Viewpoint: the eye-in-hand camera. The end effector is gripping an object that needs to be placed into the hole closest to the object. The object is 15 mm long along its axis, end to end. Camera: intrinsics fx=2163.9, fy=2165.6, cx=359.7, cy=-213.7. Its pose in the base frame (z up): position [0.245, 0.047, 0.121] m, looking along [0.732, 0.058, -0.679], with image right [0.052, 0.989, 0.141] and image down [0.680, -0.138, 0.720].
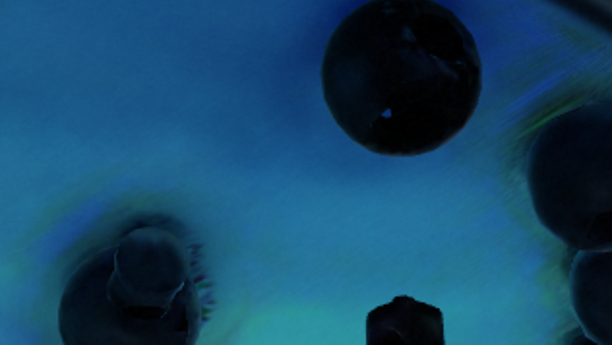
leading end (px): (403, 300)
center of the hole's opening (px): (410, 126)
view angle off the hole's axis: 56°
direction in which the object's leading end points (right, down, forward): [-0.04, -0.76, 0.64]
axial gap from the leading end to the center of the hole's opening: 1.83 cm
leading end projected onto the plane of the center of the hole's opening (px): (378, 156)
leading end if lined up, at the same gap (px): (438, 271)

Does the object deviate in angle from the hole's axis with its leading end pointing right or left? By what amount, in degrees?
6° right

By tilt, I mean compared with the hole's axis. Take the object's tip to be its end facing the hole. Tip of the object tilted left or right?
Right

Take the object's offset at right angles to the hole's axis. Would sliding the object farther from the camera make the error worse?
Yes

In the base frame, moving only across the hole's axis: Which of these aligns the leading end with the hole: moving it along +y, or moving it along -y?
+y

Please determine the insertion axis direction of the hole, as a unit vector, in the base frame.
[0.00, 0.00, -1.00]

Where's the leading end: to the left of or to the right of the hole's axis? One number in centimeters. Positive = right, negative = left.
-0.42

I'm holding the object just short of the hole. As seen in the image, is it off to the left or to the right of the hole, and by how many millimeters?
To the left, 4.2 mm

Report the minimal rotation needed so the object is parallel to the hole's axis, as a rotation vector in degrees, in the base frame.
[-6, -3, 0]

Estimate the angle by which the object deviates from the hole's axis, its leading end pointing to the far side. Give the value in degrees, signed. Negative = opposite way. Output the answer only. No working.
-3

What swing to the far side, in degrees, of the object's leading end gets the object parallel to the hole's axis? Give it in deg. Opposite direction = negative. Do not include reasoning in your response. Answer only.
3
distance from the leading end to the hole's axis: 0.62 cm
